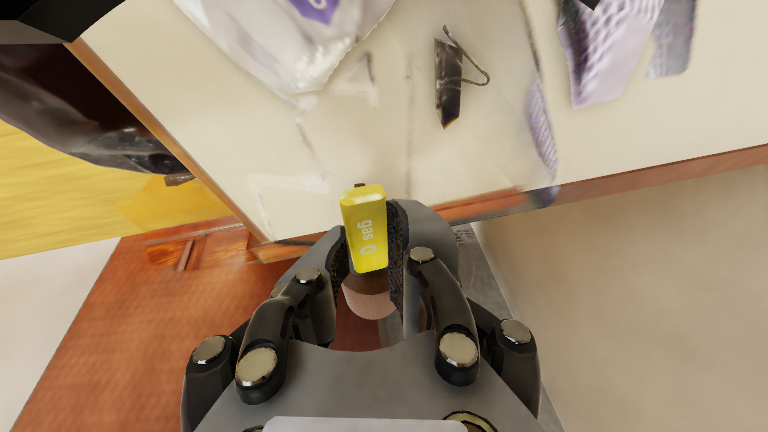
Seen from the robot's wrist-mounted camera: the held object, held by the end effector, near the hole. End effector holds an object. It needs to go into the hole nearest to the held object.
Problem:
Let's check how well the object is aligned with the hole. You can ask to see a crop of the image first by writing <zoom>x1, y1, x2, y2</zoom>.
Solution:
<zoom>300, 190, 460, 350</zoom>
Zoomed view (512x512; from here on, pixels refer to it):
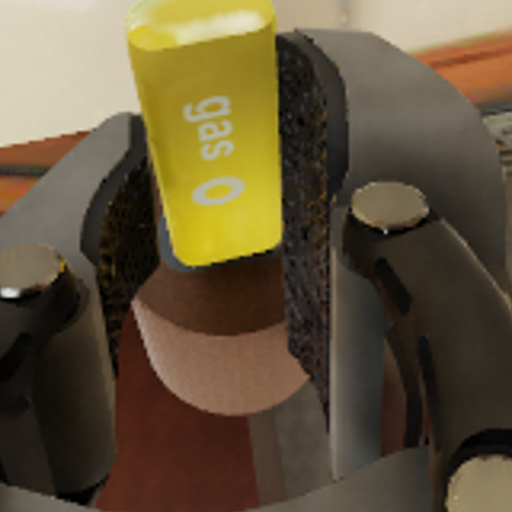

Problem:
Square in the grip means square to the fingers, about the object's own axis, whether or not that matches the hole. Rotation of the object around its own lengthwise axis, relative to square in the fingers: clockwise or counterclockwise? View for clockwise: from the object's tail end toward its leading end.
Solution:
Counterclockwise

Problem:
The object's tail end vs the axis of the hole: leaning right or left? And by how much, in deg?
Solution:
Left, 1°

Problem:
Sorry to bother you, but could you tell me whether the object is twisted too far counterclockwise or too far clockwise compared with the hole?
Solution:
Counterclockwise

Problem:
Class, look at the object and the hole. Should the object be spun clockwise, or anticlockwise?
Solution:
clockwise

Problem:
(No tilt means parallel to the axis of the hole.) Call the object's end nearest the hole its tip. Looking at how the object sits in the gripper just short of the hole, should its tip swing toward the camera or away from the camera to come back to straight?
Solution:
Its tip should swing 3° away from the camera.

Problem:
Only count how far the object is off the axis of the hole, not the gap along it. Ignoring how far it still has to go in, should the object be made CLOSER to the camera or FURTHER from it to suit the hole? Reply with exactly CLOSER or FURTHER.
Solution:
FURTHER

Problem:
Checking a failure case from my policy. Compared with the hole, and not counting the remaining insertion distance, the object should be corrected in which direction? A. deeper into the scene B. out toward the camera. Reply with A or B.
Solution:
A

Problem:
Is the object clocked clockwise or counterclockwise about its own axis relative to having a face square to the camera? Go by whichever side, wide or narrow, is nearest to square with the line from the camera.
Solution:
Counterclockwise
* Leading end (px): (227, 237)
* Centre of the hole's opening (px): (228, 229)
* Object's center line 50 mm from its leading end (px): (205, 64)
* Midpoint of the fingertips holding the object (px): (217, 130)
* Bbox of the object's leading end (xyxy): [174, 208, 280, 268]
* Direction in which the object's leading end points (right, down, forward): [0.03, 0.65, 0.76]
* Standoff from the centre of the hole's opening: 1.7 mm
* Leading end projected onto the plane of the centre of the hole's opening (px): (228, 241)
